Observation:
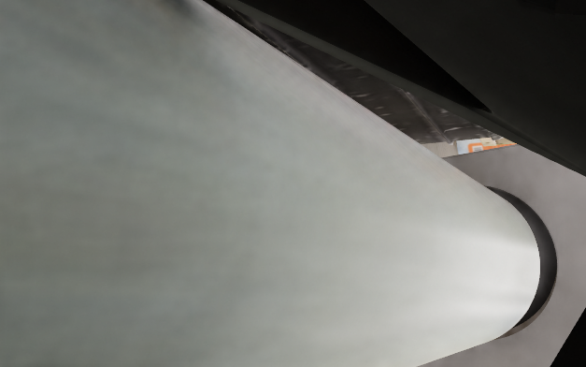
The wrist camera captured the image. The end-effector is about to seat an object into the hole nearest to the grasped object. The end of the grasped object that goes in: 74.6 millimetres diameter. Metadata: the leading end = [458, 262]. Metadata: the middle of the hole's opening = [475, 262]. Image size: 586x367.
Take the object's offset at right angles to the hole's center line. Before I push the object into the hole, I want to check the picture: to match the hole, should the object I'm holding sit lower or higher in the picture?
lower
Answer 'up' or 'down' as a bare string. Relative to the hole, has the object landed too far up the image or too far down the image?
up
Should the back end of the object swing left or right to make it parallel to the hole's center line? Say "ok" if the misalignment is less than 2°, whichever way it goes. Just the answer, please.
Right
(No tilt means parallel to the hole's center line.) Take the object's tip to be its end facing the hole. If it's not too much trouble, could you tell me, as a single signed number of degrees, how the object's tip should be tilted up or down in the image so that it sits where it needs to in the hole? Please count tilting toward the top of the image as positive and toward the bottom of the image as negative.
+9°
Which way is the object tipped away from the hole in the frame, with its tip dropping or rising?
dropping
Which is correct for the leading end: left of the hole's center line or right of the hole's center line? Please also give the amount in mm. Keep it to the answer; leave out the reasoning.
6.5 mm left
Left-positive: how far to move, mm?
-6.5 mm
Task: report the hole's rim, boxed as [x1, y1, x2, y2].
[399, 185, 557, 340]
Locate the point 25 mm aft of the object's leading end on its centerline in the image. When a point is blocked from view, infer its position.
[442, 260]
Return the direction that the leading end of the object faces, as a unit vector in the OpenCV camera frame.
[0.42, 0.22, 0.88]
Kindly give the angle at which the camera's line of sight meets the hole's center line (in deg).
11
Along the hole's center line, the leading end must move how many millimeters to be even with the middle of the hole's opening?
Can't tell exactly when looking along the axis: probably 0 to 31 mm. A side view would help.
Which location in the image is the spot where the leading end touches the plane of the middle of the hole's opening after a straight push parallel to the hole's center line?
[461, 259]
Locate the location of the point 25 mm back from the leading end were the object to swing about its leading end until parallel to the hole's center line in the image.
[449, 270]
